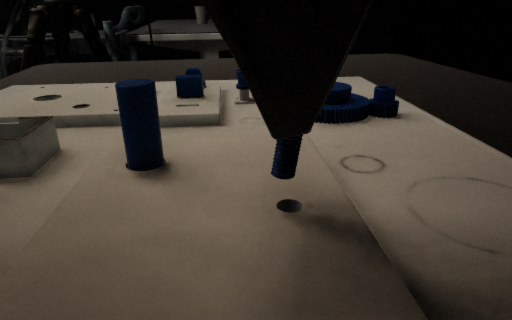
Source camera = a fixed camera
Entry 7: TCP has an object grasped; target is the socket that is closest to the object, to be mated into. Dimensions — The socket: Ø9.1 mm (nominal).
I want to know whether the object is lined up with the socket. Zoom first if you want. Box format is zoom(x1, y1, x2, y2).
zoom(220, 100, 360, 240)
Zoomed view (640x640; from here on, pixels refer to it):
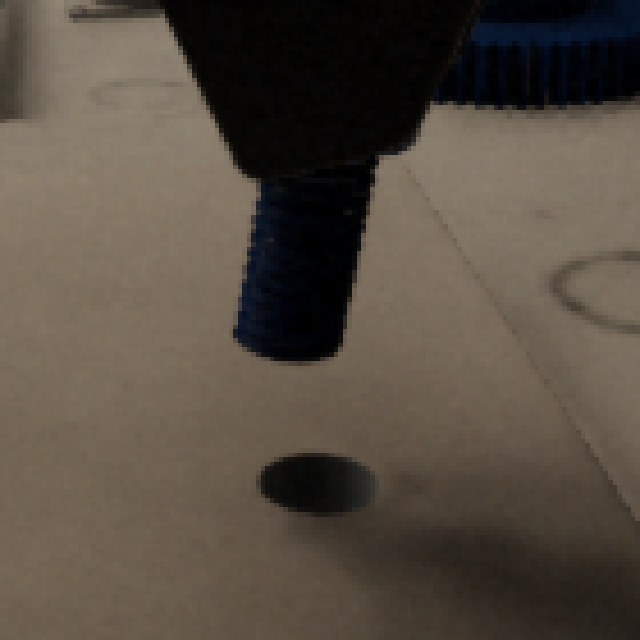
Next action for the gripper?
Tilt the object's upper end 8° to the left and 2° away from the viewer, pivoting on its lower end. Shift the object 2.7 mm to the right and 0.7 mm away from the viewer. Then guide it straight in.
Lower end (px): (287, 338)
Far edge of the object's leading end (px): (289, 313)
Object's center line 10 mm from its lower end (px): (310, 216)
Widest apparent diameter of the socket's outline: 120 px
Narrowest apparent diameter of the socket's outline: 60 px
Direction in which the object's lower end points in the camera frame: [-0.13, 0.89, 0.44]
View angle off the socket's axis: 60°
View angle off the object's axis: 63°
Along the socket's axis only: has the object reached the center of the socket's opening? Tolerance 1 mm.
No
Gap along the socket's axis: 12.5 mm
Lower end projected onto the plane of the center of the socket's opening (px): (284, 485)
